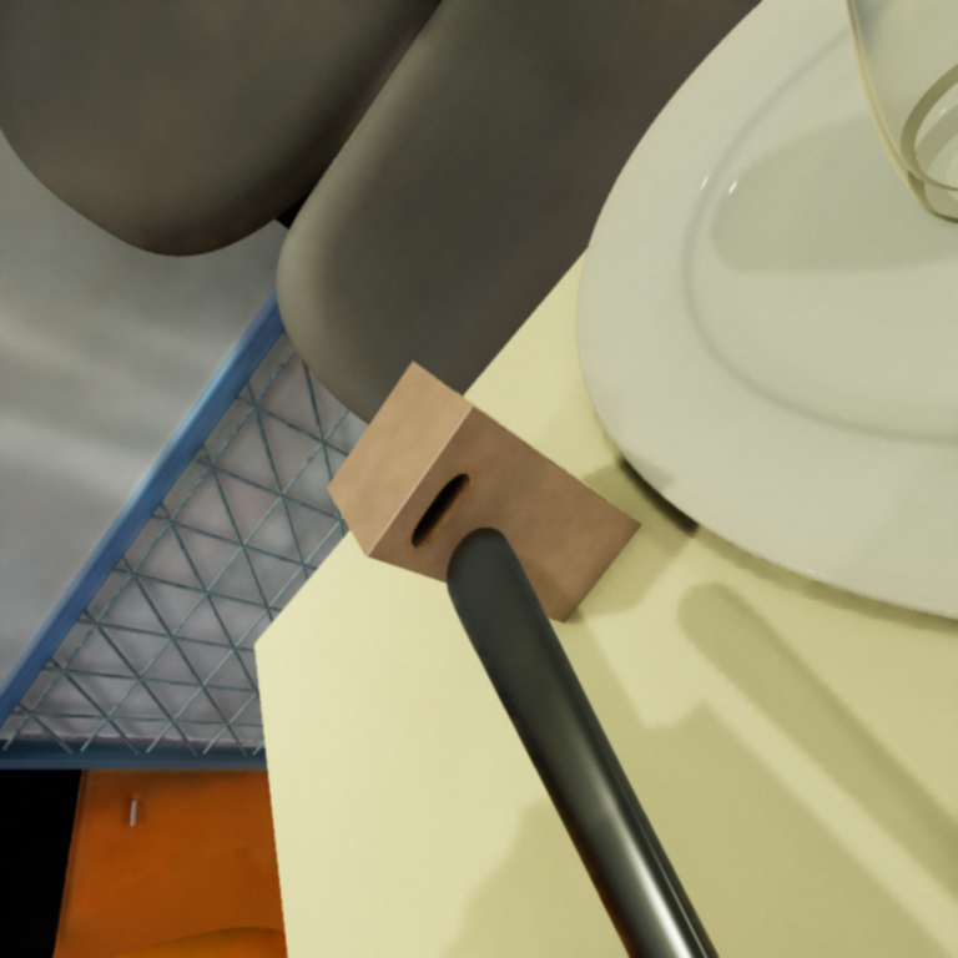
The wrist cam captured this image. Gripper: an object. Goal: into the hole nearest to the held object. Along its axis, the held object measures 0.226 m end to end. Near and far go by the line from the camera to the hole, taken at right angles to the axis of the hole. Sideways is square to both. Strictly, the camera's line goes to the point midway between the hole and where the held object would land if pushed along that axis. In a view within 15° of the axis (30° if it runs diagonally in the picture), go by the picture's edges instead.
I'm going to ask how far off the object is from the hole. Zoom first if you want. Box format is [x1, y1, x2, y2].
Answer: [360, 340, 820, 800]
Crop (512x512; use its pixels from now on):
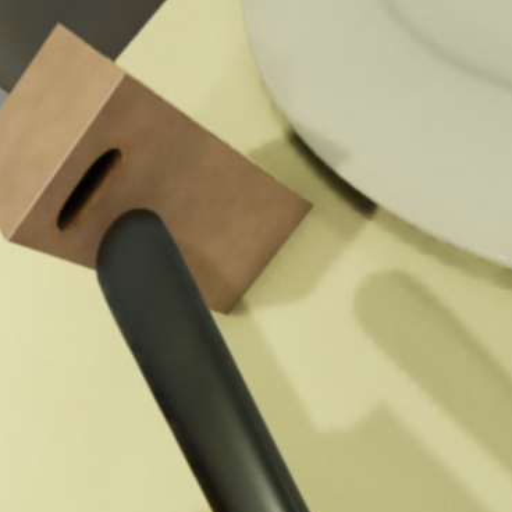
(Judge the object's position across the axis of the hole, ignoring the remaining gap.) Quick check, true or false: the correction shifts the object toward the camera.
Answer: True
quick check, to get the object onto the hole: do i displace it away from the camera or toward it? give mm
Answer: toward the camera, 1.8 mm
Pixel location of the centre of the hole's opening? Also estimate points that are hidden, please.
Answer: [89, 190]
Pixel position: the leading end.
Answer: [114, 222]
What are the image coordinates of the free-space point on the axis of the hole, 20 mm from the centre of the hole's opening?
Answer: [130, 237]
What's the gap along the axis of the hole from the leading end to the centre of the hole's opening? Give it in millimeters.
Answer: 11.8 mm
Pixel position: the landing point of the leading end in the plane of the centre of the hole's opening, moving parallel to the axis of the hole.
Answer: [91, 195]
